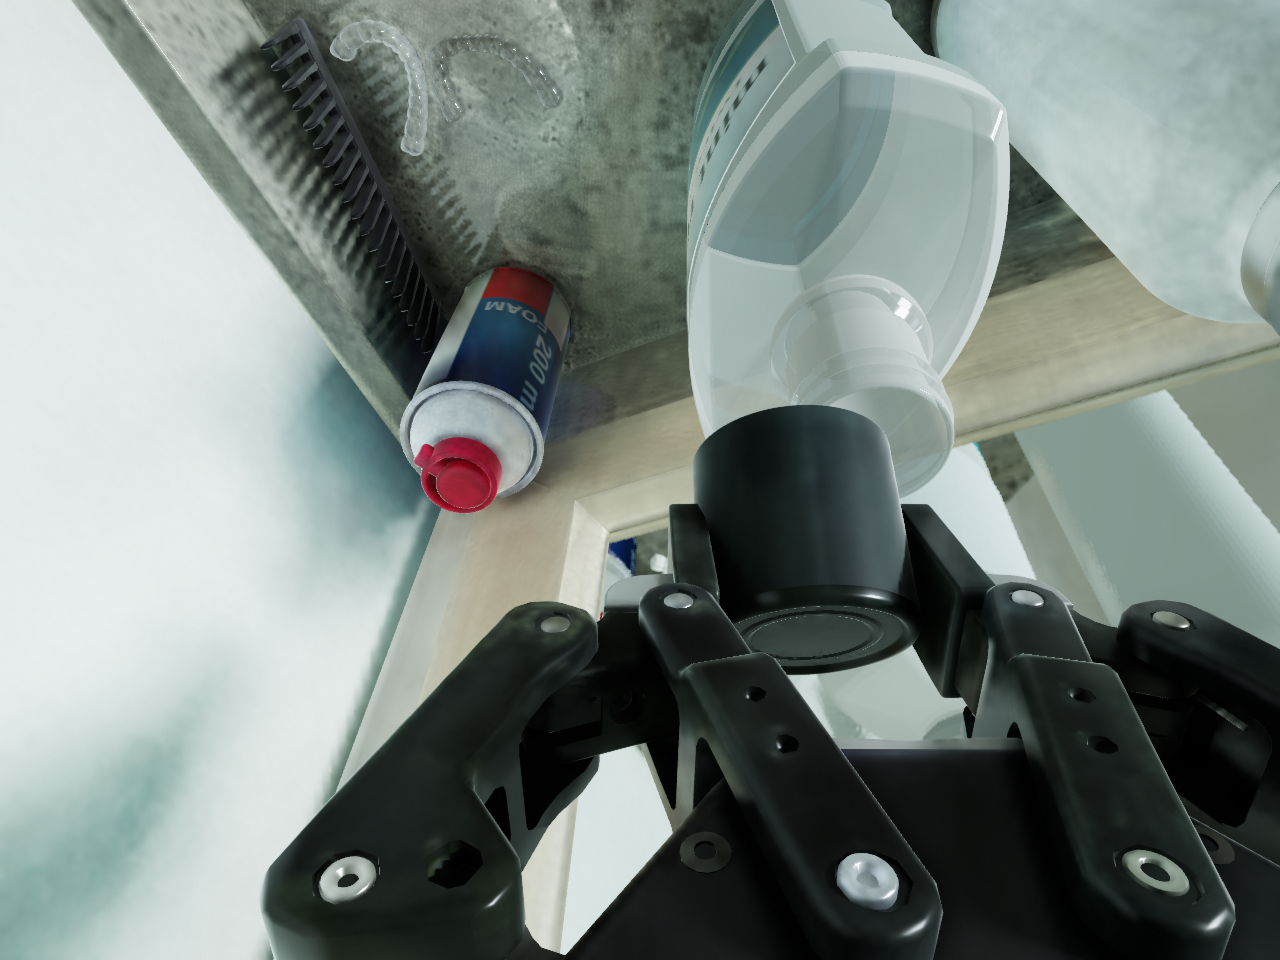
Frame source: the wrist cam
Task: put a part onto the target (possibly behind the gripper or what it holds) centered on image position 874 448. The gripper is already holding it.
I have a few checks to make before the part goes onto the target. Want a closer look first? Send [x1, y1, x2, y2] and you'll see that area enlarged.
[540, 90, 1090, 640]
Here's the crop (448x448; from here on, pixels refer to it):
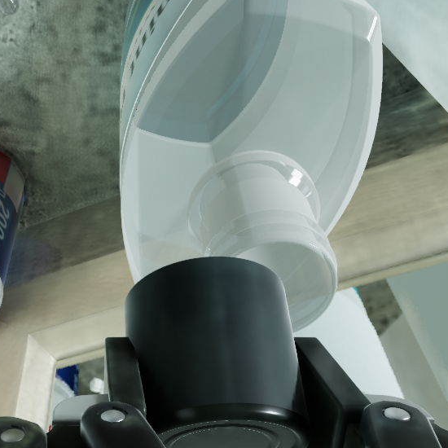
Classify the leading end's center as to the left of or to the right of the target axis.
left
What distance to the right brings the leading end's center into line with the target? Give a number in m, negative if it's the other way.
0.0183
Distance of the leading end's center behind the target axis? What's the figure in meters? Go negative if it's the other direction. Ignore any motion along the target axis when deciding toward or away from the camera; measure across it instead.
-0.0080
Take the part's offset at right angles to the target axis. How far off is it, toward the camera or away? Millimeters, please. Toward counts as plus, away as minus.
+8.0 mm
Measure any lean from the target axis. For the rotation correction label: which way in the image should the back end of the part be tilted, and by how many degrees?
Right, 2.8°
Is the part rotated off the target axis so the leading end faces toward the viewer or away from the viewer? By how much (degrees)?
toward, 19.0°
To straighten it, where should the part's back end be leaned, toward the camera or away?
It should be leaned toward the camera.
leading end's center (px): (202, 302)
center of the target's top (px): (272, 291)
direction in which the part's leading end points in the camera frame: [0.00, -0.85, 0.52]
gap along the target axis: 0.0081 m
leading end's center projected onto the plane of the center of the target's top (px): (200, 283)
